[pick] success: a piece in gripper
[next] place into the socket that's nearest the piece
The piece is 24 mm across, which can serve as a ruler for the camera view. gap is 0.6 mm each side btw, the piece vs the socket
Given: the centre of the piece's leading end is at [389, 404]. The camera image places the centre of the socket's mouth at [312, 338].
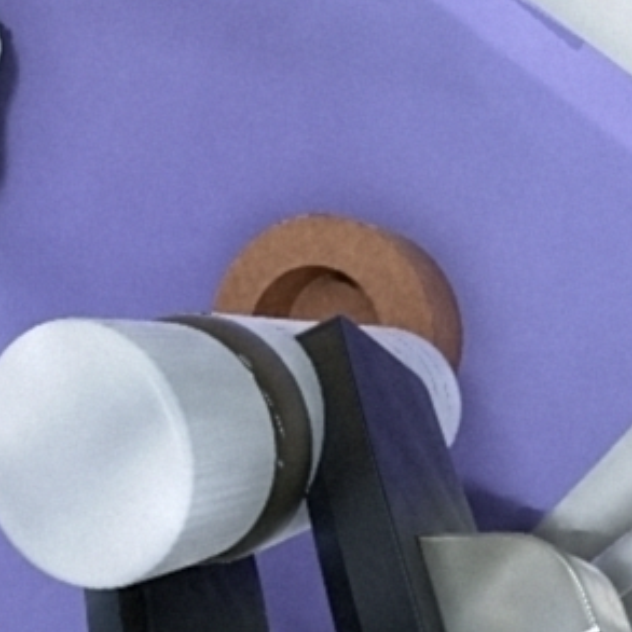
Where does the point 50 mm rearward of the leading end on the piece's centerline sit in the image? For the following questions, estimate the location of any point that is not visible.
[234, 433]
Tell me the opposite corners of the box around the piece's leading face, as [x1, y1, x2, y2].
[318, 329, 463, 477]
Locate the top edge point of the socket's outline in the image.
[305, 264]
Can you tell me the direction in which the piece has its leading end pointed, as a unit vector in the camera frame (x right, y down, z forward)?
[0.31, 0.26, 0.92]
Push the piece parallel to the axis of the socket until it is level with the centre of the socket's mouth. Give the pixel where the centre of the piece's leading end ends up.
[405, 400]
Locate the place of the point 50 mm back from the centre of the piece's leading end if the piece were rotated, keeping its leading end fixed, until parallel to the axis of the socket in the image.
[202, 440]
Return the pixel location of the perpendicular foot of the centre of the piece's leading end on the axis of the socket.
[292, 338]
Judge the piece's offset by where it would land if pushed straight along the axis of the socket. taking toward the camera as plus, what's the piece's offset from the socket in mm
+15.6 mm
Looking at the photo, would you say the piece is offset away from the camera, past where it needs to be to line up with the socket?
No
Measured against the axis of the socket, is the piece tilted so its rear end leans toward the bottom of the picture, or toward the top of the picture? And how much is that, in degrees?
Up, 1°
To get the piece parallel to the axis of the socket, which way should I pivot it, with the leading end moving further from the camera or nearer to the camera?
Nearer
